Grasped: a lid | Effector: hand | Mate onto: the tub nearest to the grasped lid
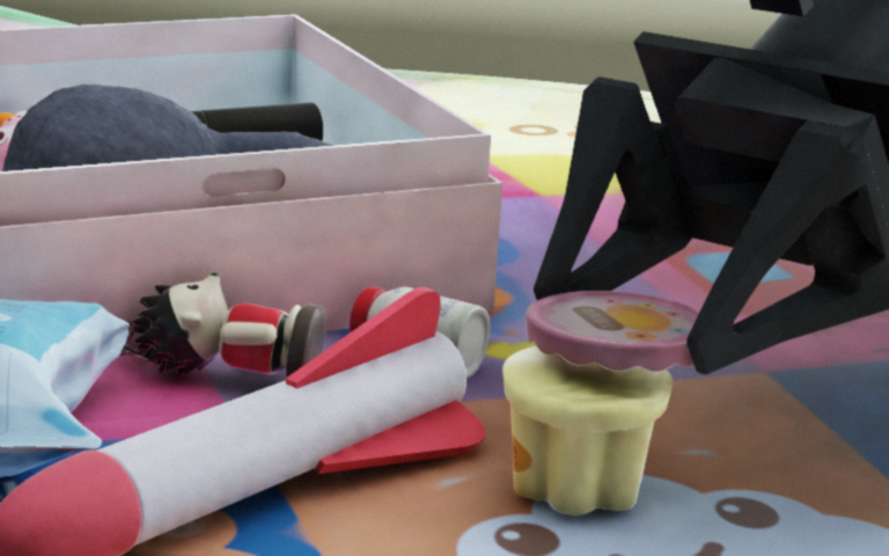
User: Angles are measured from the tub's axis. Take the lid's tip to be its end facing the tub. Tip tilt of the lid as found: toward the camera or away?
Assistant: As found, the tip is tilted 3.9° toward the camera.
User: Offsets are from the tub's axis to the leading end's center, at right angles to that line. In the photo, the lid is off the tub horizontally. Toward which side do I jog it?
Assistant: The left side
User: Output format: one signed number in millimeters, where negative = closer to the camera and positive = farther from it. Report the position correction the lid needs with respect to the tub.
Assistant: -12.2
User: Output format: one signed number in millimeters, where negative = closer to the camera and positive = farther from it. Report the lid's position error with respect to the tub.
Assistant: 12.2
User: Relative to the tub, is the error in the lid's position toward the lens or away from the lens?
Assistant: Away from the lens
